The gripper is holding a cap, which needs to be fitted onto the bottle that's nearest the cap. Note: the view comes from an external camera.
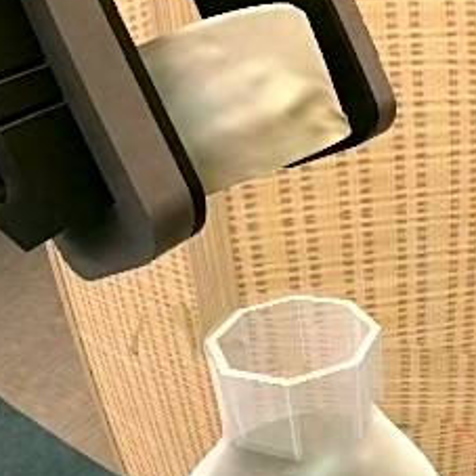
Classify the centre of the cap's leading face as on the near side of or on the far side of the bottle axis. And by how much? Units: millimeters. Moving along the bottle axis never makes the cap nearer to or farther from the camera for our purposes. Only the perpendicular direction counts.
near side, 1.8 mm

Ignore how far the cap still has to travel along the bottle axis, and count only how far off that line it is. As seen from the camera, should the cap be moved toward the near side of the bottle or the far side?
far

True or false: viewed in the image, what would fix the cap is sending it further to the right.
True

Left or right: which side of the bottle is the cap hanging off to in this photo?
left

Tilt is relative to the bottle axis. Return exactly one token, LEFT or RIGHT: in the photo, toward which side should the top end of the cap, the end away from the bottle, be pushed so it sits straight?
RIGHT

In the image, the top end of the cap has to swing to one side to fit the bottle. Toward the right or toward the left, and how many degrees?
Toward the right, 12°

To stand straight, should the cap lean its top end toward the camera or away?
toward
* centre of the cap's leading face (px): (231, 171)
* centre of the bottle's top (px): (292, 334)
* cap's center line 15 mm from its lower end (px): (189, 62)
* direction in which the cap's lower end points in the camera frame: [0.33, 0.86, 0.40]
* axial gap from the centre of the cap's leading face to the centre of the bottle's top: 25.7 mm
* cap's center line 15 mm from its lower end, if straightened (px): (214, 54)
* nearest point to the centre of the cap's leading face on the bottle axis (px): (269, 162)
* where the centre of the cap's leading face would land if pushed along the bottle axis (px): (259, 345)
